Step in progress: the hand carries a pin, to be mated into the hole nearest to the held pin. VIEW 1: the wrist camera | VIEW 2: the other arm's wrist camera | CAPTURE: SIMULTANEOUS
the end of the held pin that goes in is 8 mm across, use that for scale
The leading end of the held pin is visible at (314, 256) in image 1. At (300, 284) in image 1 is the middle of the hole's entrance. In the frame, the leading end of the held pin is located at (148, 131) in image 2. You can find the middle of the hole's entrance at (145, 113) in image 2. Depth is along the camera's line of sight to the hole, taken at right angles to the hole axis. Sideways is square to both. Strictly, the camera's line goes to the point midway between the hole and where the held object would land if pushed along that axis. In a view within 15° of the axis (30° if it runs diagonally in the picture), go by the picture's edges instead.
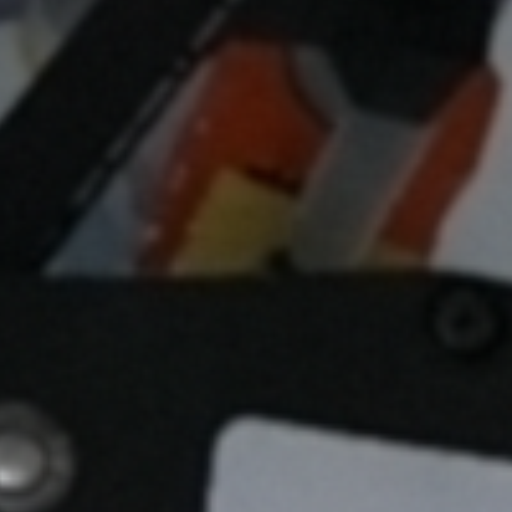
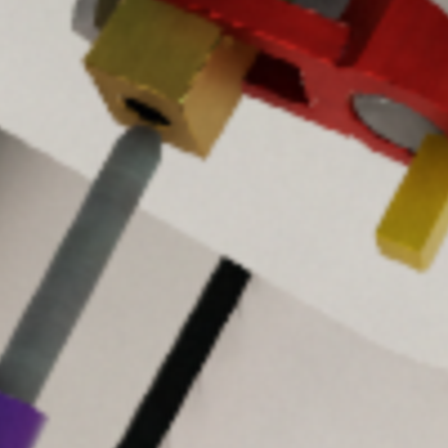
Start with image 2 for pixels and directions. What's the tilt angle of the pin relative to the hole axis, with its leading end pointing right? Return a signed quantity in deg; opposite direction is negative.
-3
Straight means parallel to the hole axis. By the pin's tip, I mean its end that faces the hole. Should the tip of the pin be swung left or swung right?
It should be swung right.
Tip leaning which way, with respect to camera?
Away from the camera.
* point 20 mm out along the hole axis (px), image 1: (359, 191)
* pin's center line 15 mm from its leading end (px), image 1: (359, 176)
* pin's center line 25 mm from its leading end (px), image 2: (83, 254)
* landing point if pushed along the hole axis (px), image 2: (156, 117)
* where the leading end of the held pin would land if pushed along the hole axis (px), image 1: (307, 268)
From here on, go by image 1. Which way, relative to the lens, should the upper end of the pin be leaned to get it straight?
Toward the lens
